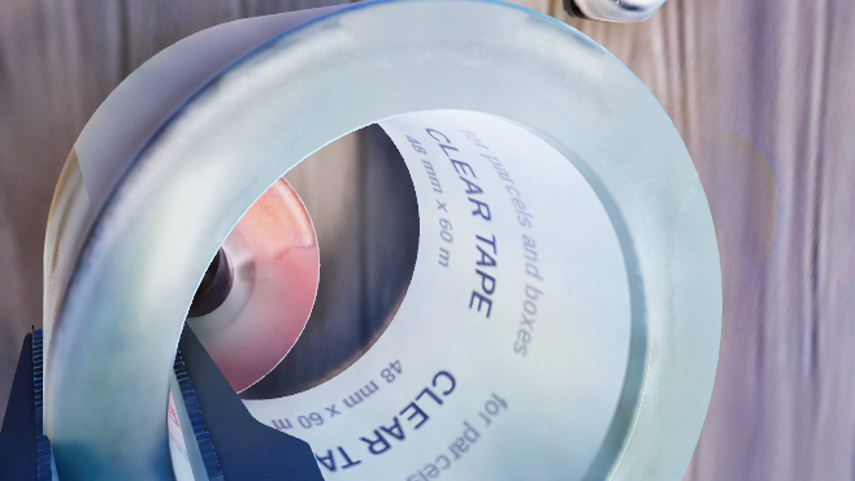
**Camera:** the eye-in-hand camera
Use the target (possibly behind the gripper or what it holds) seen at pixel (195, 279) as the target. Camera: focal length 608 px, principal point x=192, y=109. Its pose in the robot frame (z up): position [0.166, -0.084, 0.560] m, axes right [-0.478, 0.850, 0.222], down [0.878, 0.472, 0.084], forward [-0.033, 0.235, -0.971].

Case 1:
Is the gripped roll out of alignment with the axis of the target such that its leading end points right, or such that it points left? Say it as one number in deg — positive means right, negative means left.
-1
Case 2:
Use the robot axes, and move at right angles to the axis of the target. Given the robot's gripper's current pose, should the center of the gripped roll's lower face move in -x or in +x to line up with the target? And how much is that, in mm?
17.2 mm +x
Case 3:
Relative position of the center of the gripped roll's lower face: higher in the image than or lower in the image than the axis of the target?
Higher
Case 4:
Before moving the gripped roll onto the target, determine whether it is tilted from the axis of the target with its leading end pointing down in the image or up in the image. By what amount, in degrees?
1° up
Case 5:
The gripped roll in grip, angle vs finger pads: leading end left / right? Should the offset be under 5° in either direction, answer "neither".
neither
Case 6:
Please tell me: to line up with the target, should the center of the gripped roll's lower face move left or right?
Left
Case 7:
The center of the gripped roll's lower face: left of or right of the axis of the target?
Right
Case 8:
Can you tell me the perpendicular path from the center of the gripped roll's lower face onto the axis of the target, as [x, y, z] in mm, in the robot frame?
[17.2, -14.1, 0.0]
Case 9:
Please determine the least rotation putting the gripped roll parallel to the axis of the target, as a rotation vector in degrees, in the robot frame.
[1, 0, 0]
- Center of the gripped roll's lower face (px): x=277, y=245
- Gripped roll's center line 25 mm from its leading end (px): x=320, y=282
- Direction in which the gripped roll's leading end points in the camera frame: [-0.23, -0.10, 0.97]
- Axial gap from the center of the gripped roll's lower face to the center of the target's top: 2.6 mm
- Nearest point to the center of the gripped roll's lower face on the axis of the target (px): x=198, y=283
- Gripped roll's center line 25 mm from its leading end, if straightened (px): x=319, y=281
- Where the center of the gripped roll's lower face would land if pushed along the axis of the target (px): x=274, y=242
